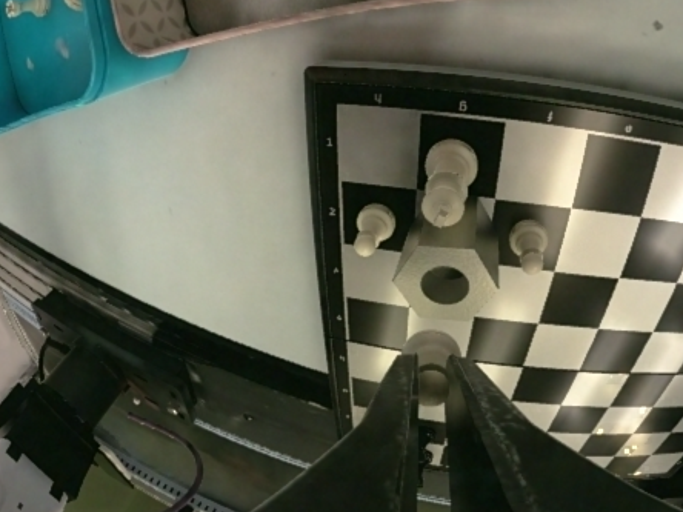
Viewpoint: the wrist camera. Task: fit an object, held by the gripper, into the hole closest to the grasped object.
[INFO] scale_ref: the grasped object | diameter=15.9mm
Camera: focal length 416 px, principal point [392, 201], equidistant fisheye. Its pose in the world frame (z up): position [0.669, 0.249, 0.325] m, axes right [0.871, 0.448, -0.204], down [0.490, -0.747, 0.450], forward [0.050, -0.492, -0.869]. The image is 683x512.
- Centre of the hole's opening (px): [444, 286]
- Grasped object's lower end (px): [430, 356]
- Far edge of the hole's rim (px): [441, 304]
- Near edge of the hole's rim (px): [448, 266]
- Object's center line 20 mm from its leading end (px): [430, 388]
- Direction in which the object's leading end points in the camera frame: [0.09, 0.00, 1.00]
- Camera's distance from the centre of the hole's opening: 14.2 cm
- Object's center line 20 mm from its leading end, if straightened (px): [418, 417]
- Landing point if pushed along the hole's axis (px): [445, 274]
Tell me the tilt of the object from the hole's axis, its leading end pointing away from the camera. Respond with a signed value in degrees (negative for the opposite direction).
+27.8
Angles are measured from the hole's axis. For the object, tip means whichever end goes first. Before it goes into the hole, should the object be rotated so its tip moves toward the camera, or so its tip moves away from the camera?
It should be rotated so its tip moves toward the camera.
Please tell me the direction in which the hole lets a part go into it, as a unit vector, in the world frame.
[0.00, 0.00, -1.00]
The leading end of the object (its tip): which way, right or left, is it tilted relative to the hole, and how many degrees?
Left, 3.7°
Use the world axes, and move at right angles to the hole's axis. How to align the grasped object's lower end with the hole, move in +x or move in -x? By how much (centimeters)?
+x, 0.24 cm
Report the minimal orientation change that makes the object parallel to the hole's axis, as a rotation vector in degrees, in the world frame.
[27, 8, 0]
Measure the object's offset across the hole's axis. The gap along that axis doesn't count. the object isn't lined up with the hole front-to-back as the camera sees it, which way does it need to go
back, away from the camera
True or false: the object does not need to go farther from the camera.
False
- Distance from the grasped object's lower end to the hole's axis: 0.48 cm
